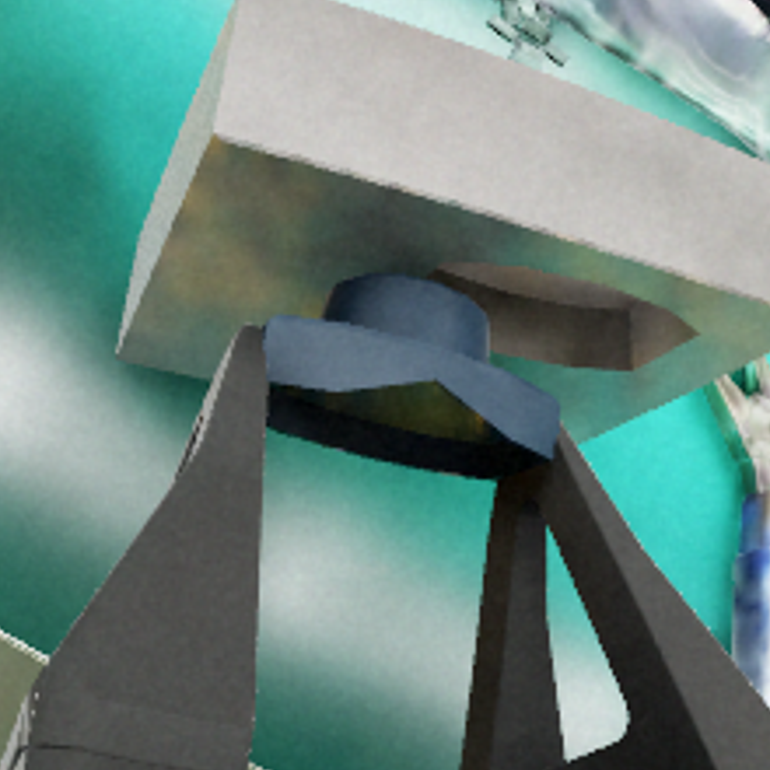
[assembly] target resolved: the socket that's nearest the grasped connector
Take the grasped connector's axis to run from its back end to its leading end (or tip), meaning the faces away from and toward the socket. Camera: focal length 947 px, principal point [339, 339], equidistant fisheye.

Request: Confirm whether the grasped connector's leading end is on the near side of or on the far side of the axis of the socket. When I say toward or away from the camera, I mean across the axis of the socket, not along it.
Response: Near side

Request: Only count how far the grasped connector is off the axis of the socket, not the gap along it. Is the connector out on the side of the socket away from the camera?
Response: No

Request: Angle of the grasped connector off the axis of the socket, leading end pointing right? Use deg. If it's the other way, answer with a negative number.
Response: 4.6

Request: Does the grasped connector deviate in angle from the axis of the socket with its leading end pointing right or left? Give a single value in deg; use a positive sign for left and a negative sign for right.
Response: -4.6

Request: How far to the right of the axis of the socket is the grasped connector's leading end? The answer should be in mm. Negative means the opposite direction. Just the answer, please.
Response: -24.8

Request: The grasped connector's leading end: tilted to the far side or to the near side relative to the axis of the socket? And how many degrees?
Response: Near side, 0.8 degrees
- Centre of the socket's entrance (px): [549, 322]
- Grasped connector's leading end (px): [410, 304]
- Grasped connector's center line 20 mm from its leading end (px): [393, 416]
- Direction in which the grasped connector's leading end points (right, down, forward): [0.16, -0.91, 0.37]
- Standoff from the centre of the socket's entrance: 4.6 mm
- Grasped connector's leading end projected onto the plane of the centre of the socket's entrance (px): [411, 280]
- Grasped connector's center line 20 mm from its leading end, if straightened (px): [402, 416]
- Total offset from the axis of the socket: 29.2 mm
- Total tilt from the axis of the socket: 4.7 degrees
